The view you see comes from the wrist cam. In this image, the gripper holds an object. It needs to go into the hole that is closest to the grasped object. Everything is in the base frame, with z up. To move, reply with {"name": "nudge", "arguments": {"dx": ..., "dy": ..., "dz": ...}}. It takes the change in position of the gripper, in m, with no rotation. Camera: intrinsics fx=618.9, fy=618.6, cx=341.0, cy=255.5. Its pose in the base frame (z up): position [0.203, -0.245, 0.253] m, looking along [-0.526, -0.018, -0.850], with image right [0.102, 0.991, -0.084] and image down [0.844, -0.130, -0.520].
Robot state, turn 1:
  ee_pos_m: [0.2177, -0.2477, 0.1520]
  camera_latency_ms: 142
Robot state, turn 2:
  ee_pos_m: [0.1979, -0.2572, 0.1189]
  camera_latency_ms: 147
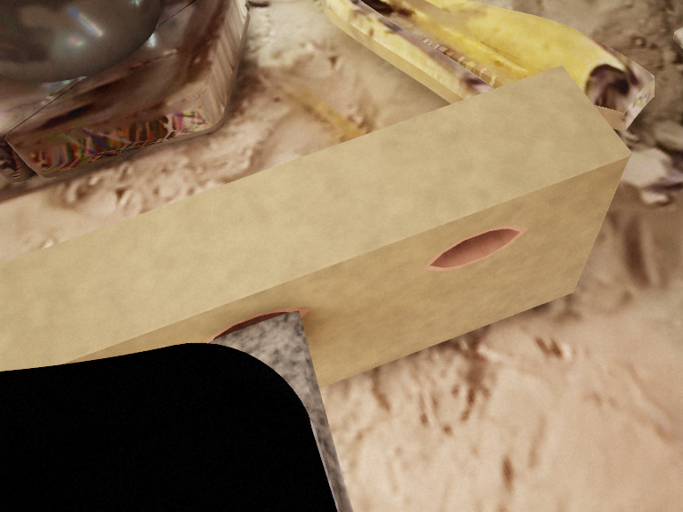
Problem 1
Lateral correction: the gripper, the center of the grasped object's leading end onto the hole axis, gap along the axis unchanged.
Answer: {"name": "nudge", "arguments": {"dx": 0.0002, "dy": -0.0007, "dz": -0.0056}}
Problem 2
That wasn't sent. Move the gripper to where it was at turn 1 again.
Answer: {"name": "nudge", "arguments": {"dx": 0.0198, "dy": 0.0095, "dz": 0.0331}}
